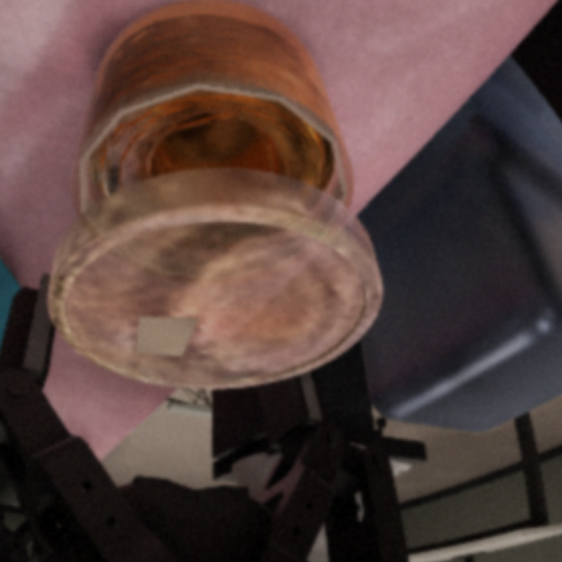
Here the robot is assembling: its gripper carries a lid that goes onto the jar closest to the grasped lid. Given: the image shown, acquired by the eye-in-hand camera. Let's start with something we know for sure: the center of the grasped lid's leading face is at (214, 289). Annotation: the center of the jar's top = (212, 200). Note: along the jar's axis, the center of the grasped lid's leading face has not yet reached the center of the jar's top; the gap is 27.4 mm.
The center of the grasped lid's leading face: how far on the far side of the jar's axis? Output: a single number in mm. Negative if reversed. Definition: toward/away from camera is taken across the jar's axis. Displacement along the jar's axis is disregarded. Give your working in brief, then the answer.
Leading end at (214, 289), jar at (212, 200)
Gap along the axis ≈ 27.4 mm
Pushed straight on, it lands at (212, 215)
Its miss has a component of 15.6 px away from the camera
Scale that way ≈ 2.28 px/mm
Offset = 15.6 / 2.28 = 6.8 mm
So: 6.8

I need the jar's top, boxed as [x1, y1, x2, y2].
[78, 87, 344, 277]

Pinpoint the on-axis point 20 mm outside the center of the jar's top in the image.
(214, 252)

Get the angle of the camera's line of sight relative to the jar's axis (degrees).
45

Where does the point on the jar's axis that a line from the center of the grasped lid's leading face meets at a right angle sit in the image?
(215, 274)

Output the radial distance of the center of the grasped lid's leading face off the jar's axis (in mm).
6.8
